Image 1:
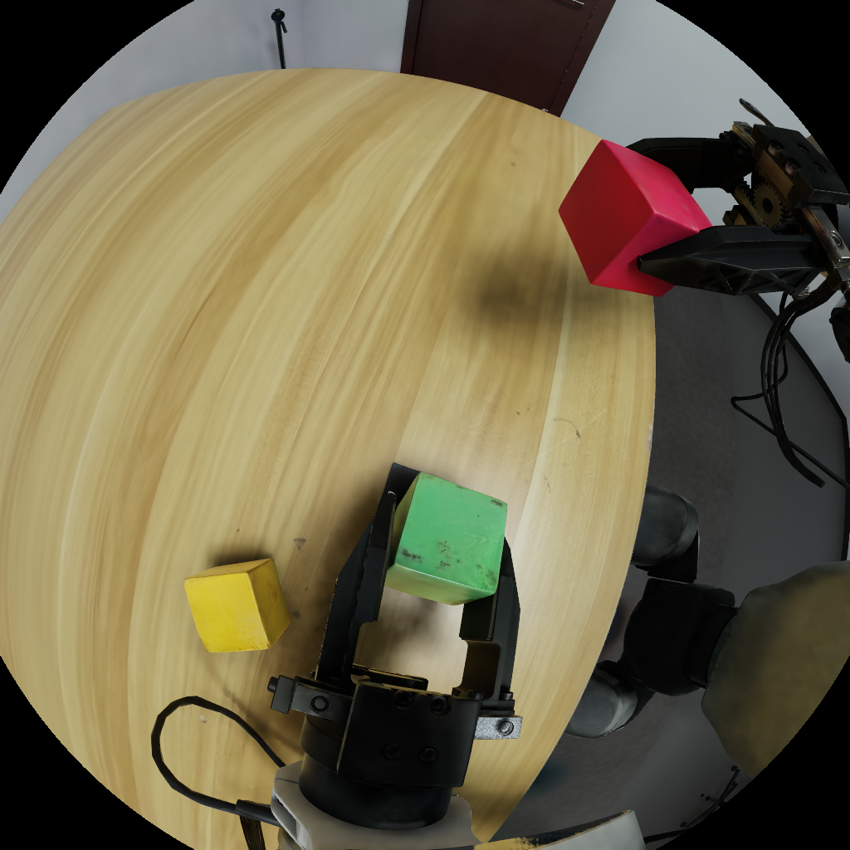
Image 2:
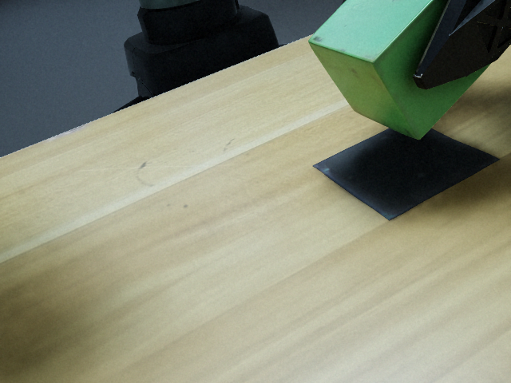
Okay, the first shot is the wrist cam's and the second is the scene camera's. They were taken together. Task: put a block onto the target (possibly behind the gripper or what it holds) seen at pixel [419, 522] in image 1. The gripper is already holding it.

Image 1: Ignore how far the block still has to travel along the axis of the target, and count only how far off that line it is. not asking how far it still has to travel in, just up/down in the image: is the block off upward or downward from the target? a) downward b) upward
a

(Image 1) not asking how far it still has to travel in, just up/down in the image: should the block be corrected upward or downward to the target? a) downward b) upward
b

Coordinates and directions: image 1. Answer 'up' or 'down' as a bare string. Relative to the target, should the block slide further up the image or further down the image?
up

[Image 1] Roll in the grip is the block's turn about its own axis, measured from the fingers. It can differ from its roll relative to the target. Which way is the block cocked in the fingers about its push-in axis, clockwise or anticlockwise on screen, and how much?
clockwise, 3°

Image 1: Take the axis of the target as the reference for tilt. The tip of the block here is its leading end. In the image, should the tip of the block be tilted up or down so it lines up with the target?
up

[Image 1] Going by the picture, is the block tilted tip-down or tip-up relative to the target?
tip-down

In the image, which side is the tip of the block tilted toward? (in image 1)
Left

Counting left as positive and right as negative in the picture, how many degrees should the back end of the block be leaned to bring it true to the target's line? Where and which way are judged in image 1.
11°

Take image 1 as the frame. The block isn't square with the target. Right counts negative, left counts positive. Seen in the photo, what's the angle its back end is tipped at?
-11°
